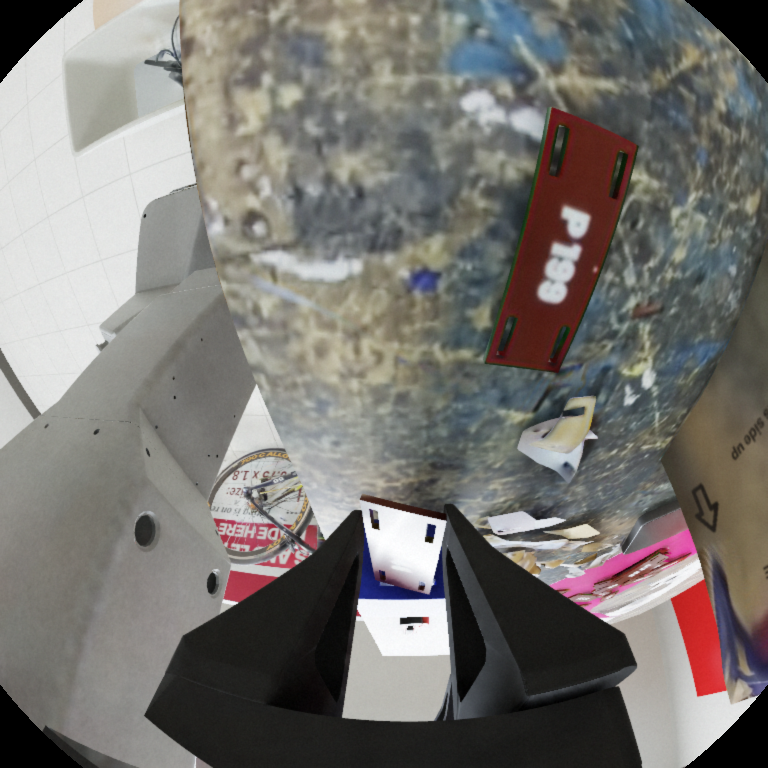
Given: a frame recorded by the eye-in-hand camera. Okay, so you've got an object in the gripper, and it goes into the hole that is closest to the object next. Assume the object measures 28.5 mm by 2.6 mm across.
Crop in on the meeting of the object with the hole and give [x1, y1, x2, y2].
[340, 480, 470, 610]
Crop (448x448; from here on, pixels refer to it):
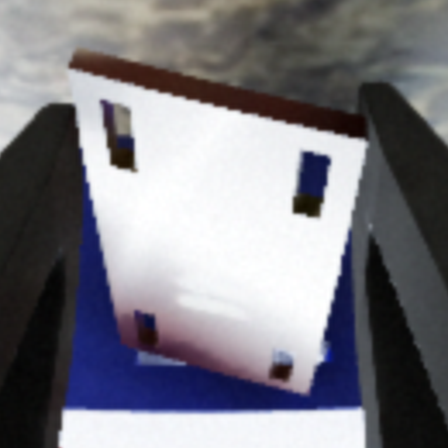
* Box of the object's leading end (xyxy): [122, 330, 312, 394]

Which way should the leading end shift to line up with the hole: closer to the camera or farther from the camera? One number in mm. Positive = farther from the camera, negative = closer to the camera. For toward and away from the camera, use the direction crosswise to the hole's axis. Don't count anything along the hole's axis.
2.4

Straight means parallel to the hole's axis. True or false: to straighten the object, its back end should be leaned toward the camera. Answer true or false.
true

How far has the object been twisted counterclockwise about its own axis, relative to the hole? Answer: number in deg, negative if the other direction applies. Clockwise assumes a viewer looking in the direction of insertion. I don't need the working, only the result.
-17

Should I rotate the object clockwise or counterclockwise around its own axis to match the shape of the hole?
Counterclockwise
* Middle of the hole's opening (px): [234, 354]
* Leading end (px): [216, 363]
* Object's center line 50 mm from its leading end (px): [217, 229]
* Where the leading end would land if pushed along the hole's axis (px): [216, 367]

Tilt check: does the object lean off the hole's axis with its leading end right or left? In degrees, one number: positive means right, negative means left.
1
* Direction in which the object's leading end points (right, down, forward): [0.04, 0.79, 0.61]

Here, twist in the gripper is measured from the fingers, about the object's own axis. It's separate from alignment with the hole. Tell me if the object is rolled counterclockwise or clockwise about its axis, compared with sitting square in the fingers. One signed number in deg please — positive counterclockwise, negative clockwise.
-16
